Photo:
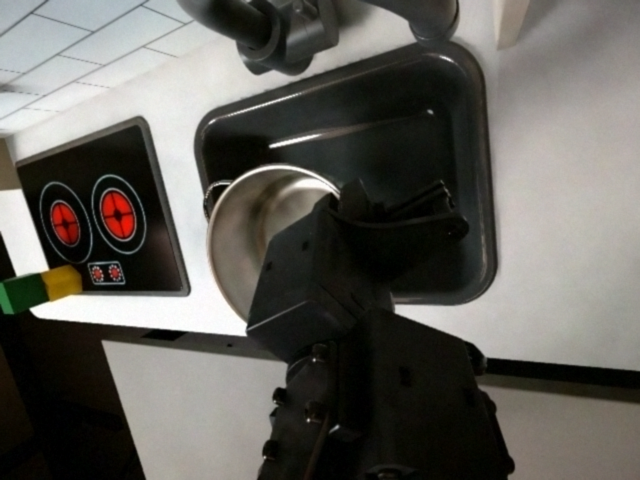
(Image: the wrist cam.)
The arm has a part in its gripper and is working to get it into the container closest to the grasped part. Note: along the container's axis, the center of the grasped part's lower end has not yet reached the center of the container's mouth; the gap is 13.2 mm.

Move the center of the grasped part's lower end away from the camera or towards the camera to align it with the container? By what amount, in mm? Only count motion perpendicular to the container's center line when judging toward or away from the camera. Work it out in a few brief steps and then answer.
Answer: Leading end at [313, 241], container at [319, 199]
Gap along the axis ≈ 13.2 mm
Pushed straight in, it lands at [320, 237]
Its miss has a component of 14.3 px away from the camera
Scale that way ≈ 1.1 px/mm
Offset = 14.3 / 1.1 = 13.0 mm
Answer: Towards, 13.0 mm
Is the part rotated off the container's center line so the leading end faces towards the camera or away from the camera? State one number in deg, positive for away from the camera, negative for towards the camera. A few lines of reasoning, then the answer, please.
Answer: If it were straight, the part would be seen about 31° from end-on
It's seen about 26° from end-on
Its back end leans 31 - 26 = 5° towards the camera, so its leading end points away from the camera
Answer: 5
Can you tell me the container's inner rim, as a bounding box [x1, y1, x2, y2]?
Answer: [192, 40, 486, 297]
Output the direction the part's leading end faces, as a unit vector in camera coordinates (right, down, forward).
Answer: [0.37, -0.21, 0.90]
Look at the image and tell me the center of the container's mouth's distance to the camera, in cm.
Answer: 26.4 cm
